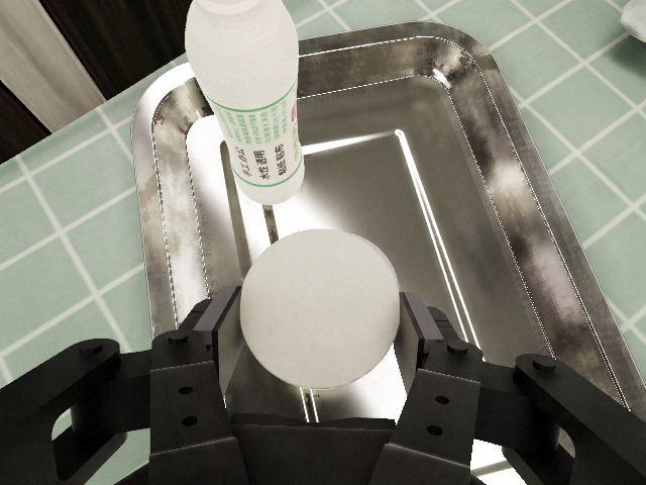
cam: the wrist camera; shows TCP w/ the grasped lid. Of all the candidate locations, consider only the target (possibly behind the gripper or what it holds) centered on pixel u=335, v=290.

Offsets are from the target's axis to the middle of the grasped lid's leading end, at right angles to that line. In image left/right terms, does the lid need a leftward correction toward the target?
No
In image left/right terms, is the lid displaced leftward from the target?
Yes
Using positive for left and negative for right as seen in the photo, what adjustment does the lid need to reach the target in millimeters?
-6 mm
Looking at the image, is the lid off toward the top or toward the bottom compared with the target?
It's off toward the bottom of the image.
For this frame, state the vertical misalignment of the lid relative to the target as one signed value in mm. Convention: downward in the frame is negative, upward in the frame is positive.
-8 mm
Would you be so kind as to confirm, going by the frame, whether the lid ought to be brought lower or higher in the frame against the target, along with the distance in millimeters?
Higher, 8 mm
